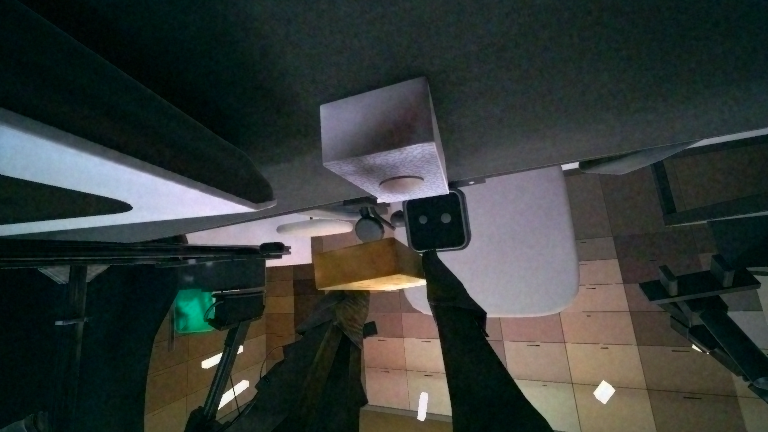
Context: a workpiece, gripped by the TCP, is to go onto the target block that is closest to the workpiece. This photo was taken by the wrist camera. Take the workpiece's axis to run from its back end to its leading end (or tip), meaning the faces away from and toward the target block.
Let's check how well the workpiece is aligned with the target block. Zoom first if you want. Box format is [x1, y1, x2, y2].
[290, 140, 490, 340]
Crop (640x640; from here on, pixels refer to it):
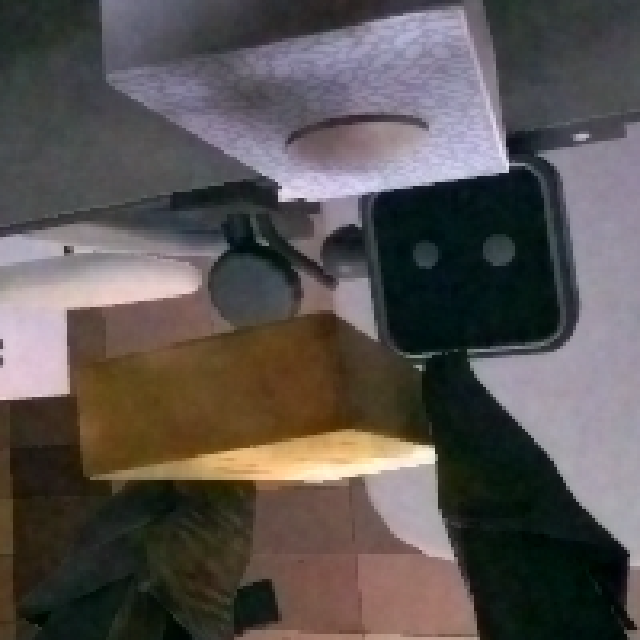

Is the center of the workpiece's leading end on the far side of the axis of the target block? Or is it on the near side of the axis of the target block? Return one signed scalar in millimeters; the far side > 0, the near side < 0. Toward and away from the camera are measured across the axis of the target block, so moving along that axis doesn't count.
0.4

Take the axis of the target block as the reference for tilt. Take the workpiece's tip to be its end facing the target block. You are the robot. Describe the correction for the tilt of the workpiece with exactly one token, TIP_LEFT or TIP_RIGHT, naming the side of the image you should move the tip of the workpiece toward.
TIP_RIGHT

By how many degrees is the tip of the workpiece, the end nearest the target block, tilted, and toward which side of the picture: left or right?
4.2° to the left

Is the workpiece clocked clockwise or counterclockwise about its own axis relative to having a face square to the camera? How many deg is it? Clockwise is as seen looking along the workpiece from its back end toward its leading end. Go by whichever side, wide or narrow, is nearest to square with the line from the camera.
15.7 degrees counterclockwise

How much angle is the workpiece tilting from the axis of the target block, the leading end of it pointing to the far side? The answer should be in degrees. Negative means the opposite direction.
8.4

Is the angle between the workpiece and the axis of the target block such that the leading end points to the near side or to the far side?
far side

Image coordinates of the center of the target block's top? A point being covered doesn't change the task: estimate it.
[358, 145]

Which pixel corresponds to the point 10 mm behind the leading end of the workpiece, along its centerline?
[329, 459]

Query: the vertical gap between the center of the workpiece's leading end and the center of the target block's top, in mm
30.0

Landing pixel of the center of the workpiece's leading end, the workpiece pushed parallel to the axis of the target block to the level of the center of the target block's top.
[297, 151]

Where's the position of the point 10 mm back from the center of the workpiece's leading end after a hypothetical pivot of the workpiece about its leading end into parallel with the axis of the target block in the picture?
[324, 459]
